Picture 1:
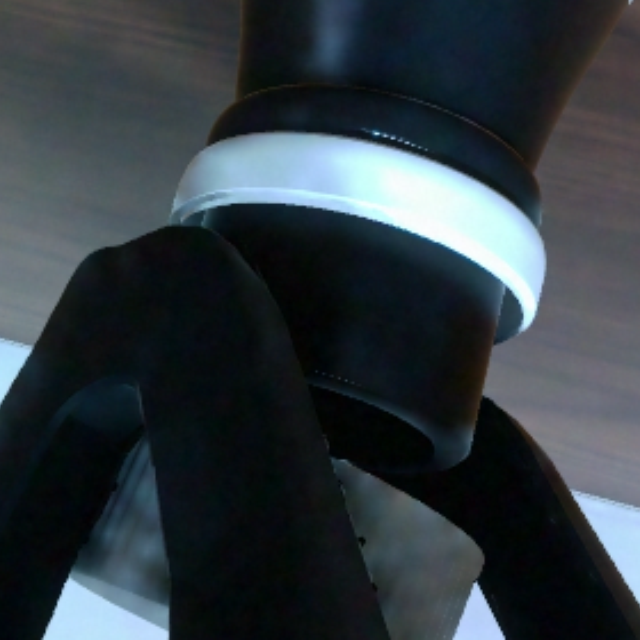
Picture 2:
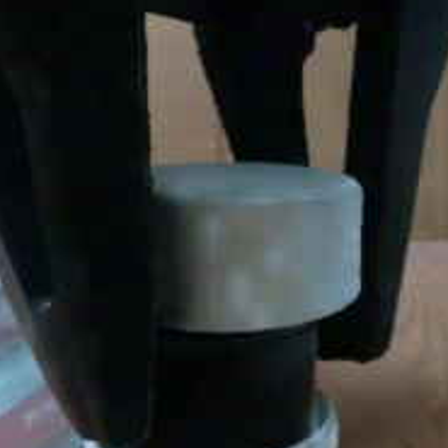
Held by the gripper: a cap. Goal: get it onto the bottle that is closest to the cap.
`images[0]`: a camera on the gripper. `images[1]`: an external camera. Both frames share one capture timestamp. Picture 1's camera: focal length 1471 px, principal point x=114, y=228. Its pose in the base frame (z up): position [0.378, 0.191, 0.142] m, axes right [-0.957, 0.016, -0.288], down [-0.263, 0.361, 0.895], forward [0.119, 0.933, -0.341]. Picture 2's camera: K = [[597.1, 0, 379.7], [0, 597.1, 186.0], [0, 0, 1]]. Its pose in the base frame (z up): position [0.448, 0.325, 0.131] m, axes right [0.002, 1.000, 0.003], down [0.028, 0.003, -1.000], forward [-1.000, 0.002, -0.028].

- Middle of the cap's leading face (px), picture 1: x=296, y=483
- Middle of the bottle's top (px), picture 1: x=308, y=420
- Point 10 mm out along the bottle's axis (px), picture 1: x=276, y=544
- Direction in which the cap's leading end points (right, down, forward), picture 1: [0.41, -0.87, 0.28]
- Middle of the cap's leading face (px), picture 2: x=239, y=284
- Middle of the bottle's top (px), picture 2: x=217, y=319
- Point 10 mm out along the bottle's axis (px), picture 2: x=217, y=240
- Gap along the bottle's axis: 4.4 mm
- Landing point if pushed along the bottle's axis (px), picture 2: x=239, y=318
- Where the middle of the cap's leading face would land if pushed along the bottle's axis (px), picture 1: x=310, y=430
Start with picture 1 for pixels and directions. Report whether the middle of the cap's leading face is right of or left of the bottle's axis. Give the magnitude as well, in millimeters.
Right, 0.4 mm
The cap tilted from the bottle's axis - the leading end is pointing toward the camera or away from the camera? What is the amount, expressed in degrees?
Toward, 2.2°
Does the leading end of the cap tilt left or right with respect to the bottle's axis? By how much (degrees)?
Right, 7.7°
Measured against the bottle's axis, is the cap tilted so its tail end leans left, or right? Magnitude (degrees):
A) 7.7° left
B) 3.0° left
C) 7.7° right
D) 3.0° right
A
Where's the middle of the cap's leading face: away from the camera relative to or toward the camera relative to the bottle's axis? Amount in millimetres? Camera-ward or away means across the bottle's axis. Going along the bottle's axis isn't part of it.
Away, 2.7 mm
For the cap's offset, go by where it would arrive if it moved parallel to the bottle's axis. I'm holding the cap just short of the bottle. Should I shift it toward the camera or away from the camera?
I should shift it toward the camera.
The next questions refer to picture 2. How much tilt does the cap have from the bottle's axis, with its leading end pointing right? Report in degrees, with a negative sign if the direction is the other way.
-0.6
